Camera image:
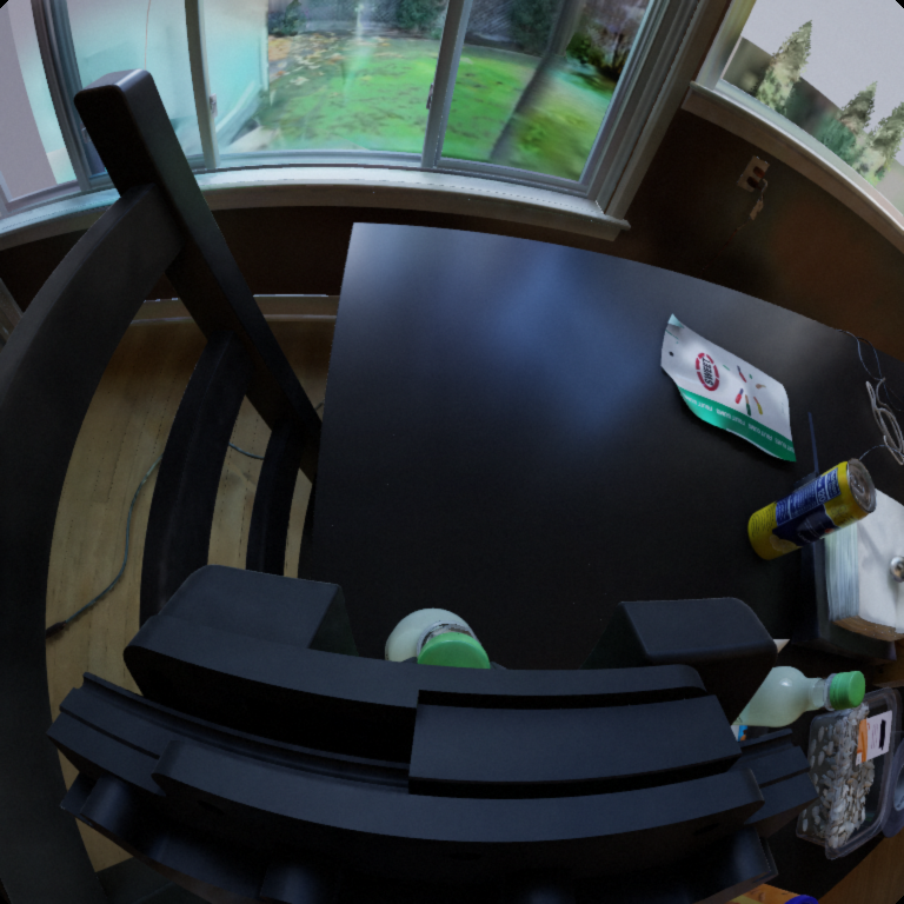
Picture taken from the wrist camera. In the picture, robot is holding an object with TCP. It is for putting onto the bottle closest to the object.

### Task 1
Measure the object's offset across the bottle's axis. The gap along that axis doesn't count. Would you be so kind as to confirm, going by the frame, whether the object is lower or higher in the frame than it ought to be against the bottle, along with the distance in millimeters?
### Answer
Lower, 6.4 mm

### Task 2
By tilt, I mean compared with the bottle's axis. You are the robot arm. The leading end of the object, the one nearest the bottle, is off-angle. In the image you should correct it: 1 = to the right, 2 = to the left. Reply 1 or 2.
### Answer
2

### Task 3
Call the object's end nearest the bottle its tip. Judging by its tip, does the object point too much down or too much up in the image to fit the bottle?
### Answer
up

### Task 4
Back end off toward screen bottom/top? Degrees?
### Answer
Toward screen bottom, 10°

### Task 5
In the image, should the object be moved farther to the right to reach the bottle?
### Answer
Yes

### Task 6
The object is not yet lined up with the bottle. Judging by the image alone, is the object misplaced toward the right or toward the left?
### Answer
Toward the left
